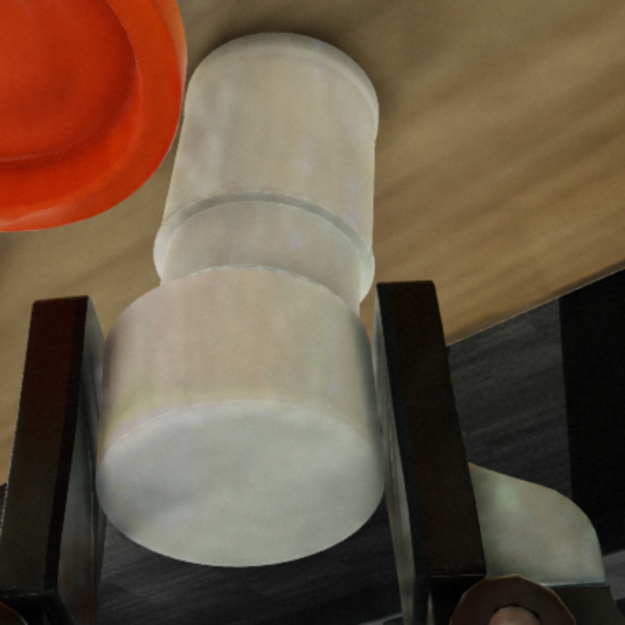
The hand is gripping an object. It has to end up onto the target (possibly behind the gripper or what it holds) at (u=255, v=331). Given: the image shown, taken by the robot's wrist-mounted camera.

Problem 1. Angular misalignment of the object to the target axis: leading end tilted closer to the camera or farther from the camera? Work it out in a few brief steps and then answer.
If it were straight, the object would be seen about 56° from end-on
It's seen about 50° from end-on
Its rear end leans 56 - 50 = 6° closer to the camera, so its leading end points farther from the camera
So: Farther
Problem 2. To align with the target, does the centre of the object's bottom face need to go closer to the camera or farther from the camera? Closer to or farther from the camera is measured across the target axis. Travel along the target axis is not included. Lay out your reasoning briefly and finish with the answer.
Leading end at (237, 361), target at (255, 331)
Gap along the axis ≈ 17.8 mm
Pushed straight on, it lands at (253, 250)
Its miss has a component of 79.6 px closer to the camera
Scale that way ≈ 4.44 px/mm
Offset = 79.6 / 4.44 = 17.9 mm
So: Farther
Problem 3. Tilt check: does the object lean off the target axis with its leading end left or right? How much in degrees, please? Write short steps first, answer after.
Leading end at (237, 361)
20 mm back along its center line: (240, 499)
If it were straight, that would be at (217, 508)
The difference has a component of 21.8 px right
At about 9.0 px/mm, that's 21.8 / 9.0 = 2.4 mm
Its rear end leans asin(2.4 / 20) = 7° that way, so its leading end points left
So: 7° left
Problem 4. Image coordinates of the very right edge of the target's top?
(357, 345)
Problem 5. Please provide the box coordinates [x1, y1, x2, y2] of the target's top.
[155, 265, 358, 388]
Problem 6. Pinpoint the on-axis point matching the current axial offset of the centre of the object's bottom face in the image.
(241, 437)
